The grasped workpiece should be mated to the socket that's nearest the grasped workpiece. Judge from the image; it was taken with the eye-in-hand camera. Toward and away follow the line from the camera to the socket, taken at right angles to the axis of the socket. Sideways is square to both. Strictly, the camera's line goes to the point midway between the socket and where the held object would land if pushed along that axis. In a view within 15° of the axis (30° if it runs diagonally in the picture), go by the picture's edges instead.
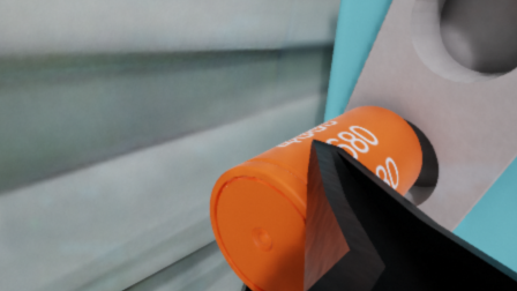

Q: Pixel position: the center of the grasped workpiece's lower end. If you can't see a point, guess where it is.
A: (373, 152)
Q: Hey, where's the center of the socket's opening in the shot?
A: (388, 163)
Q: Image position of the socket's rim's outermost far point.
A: (354, 181)
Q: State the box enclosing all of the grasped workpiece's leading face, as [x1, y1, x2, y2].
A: [331, 105, 423, 196]
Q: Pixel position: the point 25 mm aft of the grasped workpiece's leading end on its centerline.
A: (349, 170)
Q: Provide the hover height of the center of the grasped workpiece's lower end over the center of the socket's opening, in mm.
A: 3.5
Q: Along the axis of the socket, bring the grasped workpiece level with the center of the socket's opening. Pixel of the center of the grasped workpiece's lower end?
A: (376, 150)
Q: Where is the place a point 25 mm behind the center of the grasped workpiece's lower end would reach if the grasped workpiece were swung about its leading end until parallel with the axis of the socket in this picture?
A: (343, 167)
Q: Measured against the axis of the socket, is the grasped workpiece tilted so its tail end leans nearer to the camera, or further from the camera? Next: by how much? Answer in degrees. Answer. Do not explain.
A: 5 degrees nearer
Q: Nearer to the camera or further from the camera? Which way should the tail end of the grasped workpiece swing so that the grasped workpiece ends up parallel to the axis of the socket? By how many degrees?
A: 5 degrees further
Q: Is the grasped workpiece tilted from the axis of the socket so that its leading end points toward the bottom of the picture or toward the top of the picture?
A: Up
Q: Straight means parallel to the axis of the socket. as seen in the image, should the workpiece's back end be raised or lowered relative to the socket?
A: it should be raised.
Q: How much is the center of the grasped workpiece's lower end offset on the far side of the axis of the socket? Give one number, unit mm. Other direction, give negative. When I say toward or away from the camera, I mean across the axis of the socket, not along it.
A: 1.7
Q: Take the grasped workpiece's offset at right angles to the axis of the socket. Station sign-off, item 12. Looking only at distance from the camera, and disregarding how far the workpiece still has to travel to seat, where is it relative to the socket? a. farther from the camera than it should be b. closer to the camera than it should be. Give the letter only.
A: a
